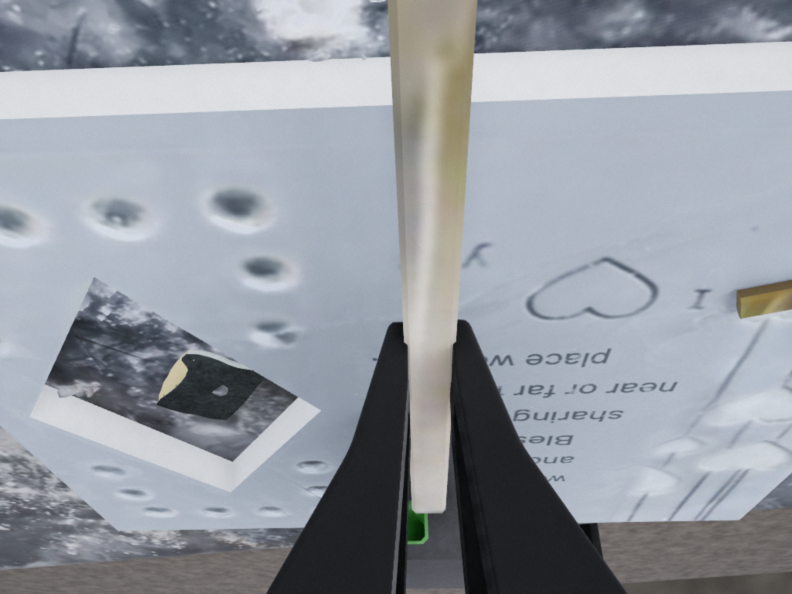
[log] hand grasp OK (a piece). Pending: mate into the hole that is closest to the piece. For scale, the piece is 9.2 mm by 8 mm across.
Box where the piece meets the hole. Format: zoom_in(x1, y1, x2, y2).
zoom_in(330, 424, 500, 594)
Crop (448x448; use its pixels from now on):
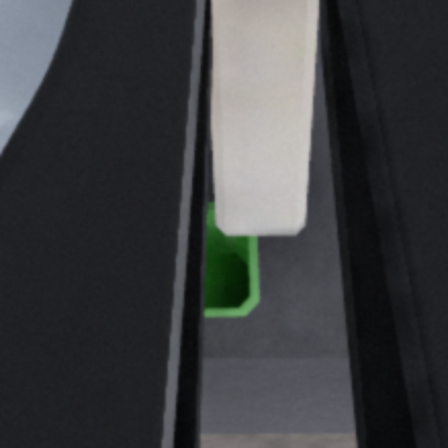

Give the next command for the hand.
Shift the piece 7.2 mm to the left and 2.4 mm nearer to the camera. Then slide it straight in.
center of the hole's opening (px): (194, 258)
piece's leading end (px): (260, 197)
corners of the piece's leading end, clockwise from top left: (215, 160), (303, 160), (305, 235), (216, 235)
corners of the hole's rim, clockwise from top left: (139, 210), (248, 209), (250, 308), (138, 309)

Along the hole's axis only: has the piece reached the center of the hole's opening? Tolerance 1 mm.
no
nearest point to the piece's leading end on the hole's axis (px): (191, 221)
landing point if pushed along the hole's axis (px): (259, 235)
